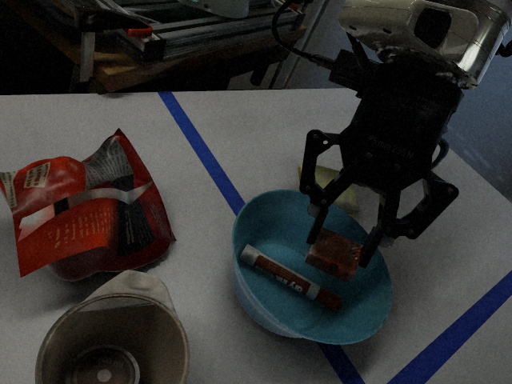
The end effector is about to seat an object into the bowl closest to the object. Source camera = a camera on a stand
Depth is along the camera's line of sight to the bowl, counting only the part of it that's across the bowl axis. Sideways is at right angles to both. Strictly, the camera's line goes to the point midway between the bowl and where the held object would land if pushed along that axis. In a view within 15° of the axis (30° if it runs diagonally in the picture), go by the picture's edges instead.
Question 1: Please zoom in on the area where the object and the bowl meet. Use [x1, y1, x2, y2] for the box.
[150, 74, 460, 384]
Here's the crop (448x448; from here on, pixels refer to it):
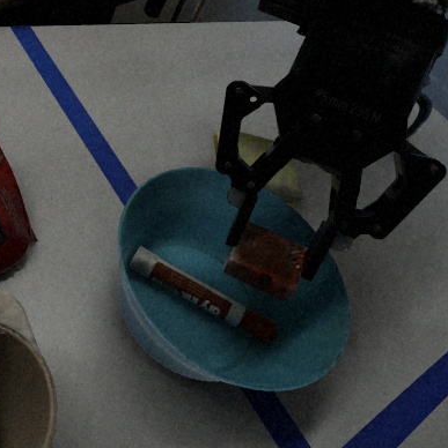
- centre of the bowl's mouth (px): (238, 261)
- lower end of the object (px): (261, 267)
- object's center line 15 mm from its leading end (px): (271, 253)
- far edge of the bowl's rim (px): (288, 207)
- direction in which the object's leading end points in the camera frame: [-0.29, 0.73, 0.62]
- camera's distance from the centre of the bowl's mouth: 36.9 cm
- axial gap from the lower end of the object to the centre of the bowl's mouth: 6.3 mm
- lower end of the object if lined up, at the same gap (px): (242, 256)
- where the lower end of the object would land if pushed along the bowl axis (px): (257, 271)

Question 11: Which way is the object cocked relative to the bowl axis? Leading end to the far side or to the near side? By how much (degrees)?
near side, 1°

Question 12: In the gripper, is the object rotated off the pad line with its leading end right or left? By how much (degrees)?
left, 2°
